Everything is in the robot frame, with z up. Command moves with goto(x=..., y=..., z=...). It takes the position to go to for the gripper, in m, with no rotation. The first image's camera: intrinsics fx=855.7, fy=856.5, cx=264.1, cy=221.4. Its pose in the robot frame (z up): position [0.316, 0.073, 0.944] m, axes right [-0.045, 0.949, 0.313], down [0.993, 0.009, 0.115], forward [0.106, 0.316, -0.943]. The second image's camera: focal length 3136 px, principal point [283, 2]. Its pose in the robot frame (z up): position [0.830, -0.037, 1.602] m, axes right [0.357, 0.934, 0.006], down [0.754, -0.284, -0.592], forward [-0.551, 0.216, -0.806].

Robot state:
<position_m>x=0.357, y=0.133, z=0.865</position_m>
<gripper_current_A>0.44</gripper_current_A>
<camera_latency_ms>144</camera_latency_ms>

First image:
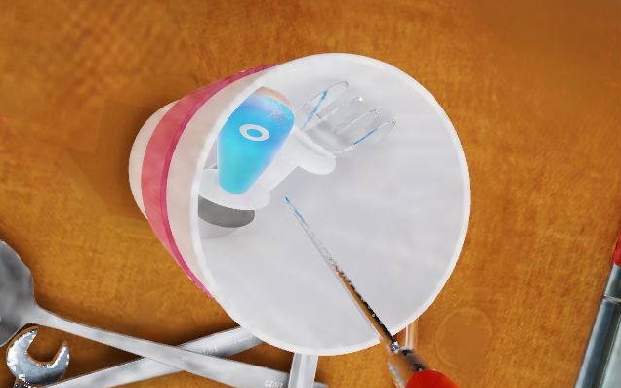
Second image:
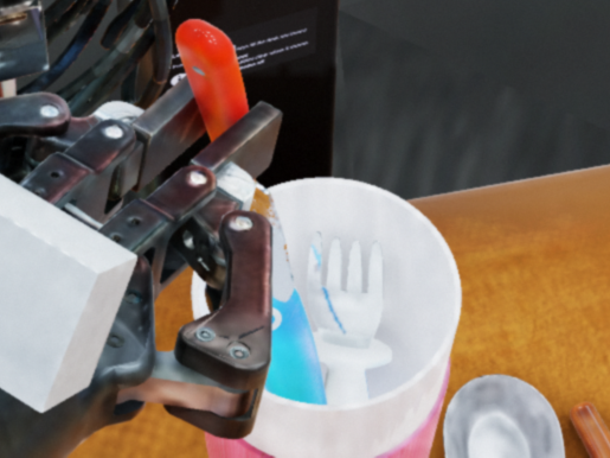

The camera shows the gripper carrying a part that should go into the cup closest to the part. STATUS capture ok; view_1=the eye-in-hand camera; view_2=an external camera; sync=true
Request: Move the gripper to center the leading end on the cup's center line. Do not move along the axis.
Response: goto(x=0.358, y=0.149, z=0.865)
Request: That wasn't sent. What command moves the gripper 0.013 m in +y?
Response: goto(x=0.357, y=0.146, z=0.865)
